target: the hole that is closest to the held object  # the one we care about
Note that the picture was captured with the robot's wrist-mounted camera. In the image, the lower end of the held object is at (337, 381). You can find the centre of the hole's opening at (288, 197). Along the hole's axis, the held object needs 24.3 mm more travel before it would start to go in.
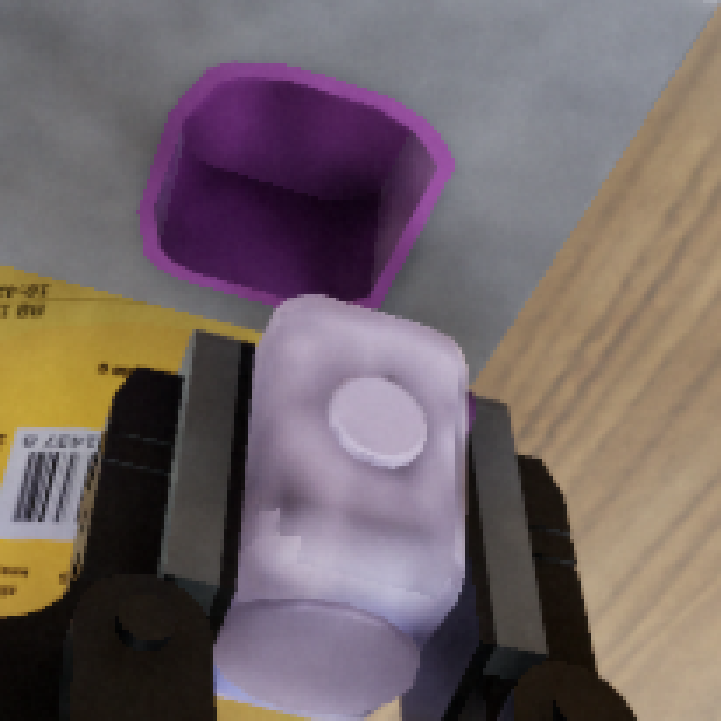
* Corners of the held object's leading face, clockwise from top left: (292, 277), (466, 323), (377, 473), (219, 434)
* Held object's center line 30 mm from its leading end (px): (318, 624)
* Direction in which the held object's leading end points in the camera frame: [0.07, -0.66, 0.75]
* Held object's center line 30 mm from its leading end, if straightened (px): (308, 632)
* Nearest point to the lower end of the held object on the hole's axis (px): (262, 361)

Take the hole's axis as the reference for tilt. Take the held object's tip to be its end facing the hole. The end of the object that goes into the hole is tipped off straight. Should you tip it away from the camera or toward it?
toward

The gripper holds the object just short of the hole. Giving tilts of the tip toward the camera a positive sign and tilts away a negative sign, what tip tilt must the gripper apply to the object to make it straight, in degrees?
+3°

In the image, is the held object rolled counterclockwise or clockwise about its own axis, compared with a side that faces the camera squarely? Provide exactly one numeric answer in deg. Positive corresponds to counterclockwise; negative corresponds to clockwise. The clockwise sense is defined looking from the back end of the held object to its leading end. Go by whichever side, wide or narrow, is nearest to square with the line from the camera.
-15

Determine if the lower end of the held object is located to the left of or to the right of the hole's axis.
Right

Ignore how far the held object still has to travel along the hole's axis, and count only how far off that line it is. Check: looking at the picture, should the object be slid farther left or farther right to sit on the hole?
Farther left

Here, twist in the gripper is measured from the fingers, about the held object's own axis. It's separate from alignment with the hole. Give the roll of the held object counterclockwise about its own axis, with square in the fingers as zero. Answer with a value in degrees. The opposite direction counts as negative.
-1

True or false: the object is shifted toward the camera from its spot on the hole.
False

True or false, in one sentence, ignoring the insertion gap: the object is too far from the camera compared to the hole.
True, it is too far from the camera.
